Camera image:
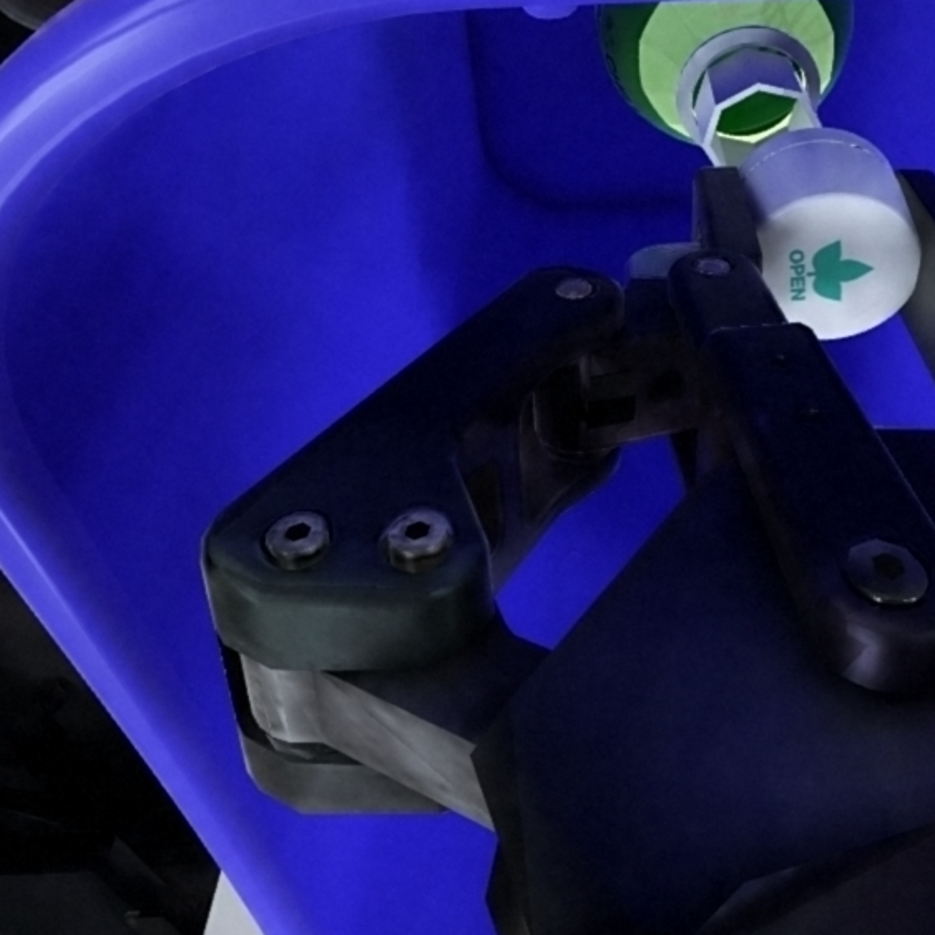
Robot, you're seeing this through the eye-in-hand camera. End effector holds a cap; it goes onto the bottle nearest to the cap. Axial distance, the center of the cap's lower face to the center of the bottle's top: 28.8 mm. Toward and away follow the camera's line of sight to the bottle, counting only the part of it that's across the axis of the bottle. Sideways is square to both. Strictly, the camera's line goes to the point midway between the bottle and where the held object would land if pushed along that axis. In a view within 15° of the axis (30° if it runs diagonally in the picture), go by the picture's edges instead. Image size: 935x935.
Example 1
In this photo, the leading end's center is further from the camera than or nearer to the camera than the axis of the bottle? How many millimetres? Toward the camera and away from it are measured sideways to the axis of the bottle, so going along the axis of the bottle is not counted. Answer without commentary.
Nearer, 1.8 mm

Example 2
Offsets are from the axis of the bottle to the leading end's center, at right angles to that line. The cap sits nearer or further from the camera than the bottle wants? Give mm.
Nearer, 1.8 mm.

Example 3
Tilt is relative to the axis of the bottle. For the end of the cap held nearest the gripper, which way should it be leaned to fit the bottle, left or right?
right

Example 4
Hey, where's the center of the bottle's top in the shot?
(762, 137)

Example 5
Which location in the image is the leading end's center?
(811, 199)

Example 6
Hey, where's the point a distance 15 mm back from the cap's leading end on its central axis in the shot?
(824, 250)

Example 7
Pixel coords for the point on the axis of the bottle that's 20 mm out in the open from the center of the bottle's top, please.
(779, 189)

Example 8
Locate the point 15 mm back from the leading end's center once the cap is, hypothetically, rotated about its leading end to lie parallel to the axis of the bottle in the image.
(829, 249)

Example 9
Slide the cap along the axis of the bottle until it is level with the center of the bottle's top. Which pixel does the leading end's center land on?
(782, 122)
